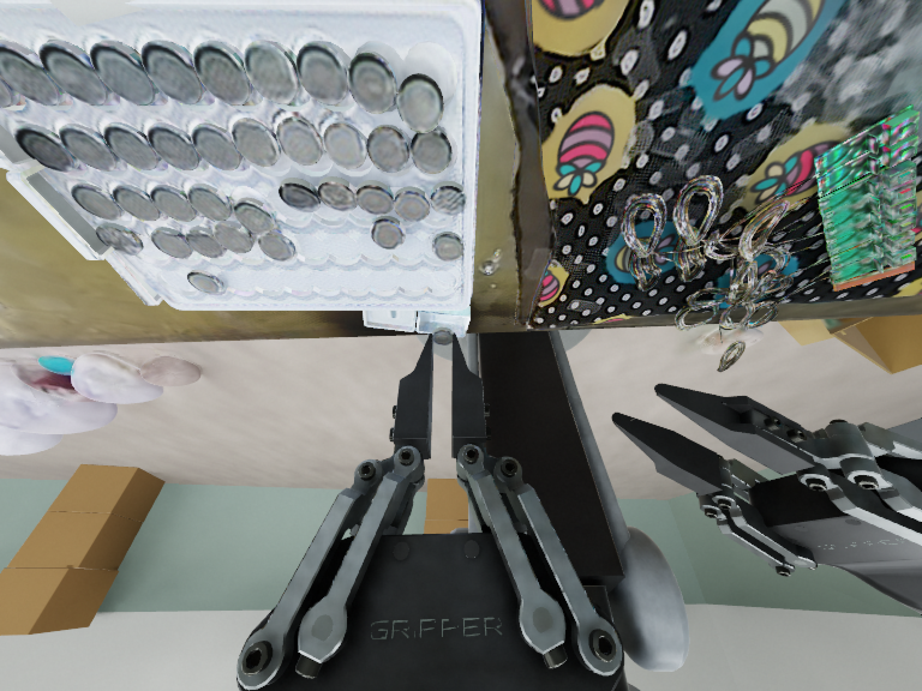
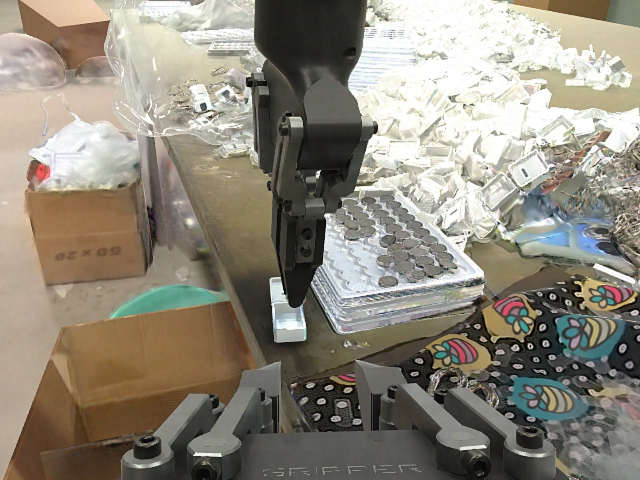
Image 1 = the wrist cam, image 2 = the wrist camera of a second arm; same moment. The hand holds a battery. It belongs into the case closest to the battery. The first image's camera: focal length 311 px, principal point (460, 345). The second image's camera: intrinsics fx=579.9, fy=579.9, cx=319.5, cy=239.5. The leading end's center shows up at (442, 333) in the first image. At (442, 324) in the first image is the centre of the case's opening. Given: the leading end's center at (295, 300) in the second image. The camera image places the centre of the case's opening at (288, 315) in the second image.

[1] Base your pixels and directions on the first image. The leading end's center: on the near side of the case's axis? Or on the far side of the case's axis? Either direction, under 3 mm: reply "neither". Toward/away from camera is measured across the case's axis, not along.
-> Near side
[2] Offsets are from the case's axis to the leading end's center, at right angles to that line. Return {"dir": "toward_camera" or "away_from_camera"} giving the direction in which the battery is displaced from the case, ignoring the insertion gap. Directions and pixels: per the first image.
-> {"dir": "toward_camera"}
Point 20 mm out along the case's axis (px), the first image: (441, 355)
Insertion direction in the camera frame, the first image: [0.00, -0.79, 0.61]
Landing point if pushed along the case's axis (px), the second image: (295, 314)
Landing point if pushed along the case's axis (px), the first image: (443, 319)
